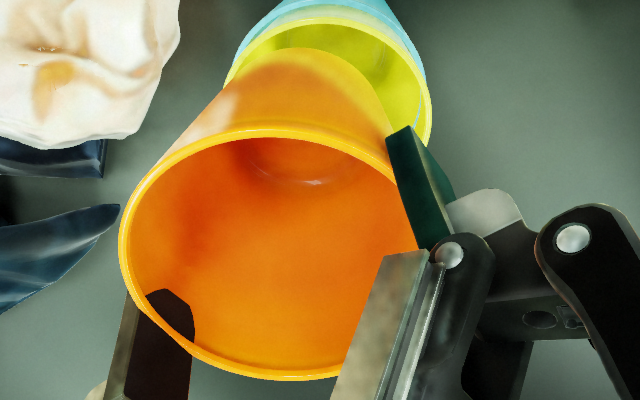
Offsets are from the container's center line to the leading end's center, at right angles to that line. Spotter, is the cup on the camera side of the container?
Yes
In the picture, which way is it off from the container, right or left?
left
